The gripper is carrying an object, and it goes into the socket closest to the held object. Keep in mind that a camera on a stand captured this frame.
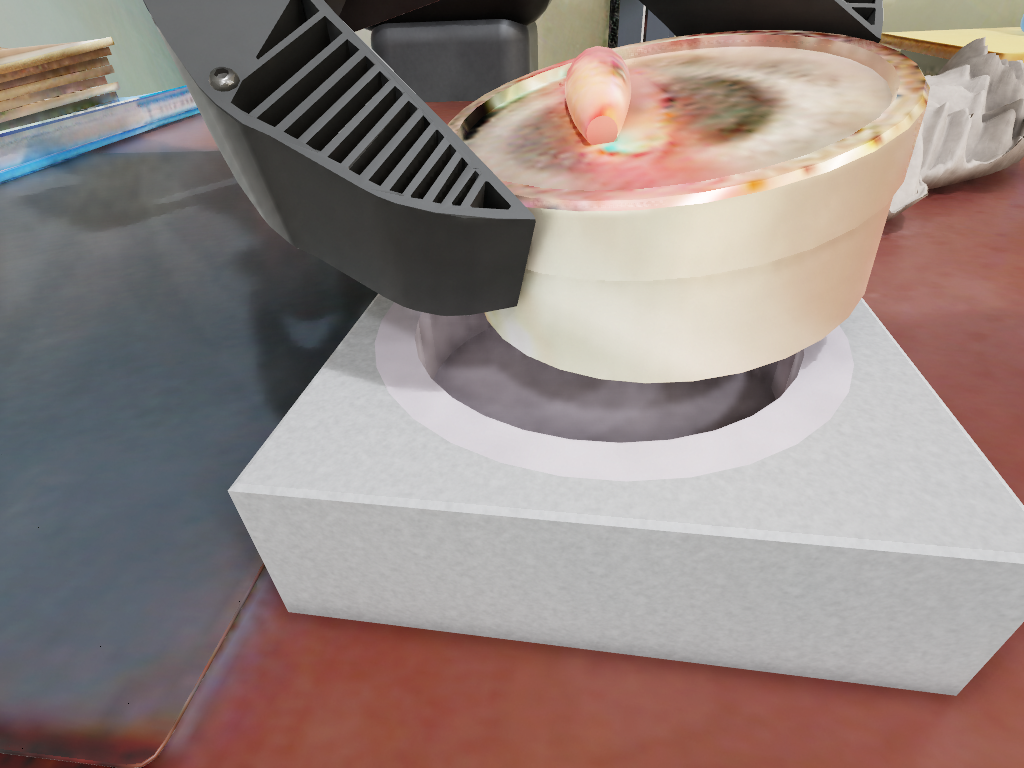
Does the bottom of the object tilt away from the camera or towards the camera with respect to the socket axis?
away

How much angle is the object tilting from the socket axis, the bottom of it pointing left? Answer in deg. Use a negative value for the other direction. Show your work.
Bottom at (656, 261)
30 mm back along its center line: (655, 112)
If it were straight, that would be at (675, 104)
The difference has a component of 20.1 px left
At about 5.78 px/mm, that's 20.1 / 5.78 = 3.5 mm
Its back end leans asin(3.5 / 30) = 7° that way, so its bottom points right
Answer: -7

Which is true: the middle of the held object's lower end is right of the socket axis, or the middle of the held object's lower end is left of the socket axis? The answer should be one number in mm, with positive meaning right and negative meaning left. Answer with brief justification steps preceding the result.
Bottom at (656, 261), socket at (600, 317)
Gap along the axis ≈ 8.9 mm
Pushed straight in, it lands at (652, 298)
Its miss has a component of 49.8 px right
Scale that way ≈ 4.7 px/mm
Offset = 49.8 / 4.7 = 10.6 mm
Answer: 10.6

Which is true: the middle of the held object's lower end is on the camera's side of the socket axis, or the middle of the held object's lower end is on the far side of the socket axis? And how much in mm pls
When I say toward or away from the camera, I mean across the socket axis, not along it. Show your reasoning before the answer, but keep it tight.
Bottom at (656, 261), socket at (600, 317)
Gap along the axis ≈ 8.9 mm
Pushed straight in, it lands at (652, 298)
Its miss has a component of 22.2 px away from the camera
Scale that way ≈ 2.19 px/mm
Offset = 22.2 / 2.19 = 10.1 mm
Answer: 10.1 mm to the far side

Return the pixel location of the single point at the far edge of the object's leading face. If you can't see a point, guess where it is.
(656, 182)

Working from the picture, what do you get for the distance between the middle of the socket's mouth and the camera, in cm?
11.8 cm

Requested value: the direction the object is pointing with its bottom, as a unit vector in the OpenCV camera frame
[0.19, 0.72, 0.67]
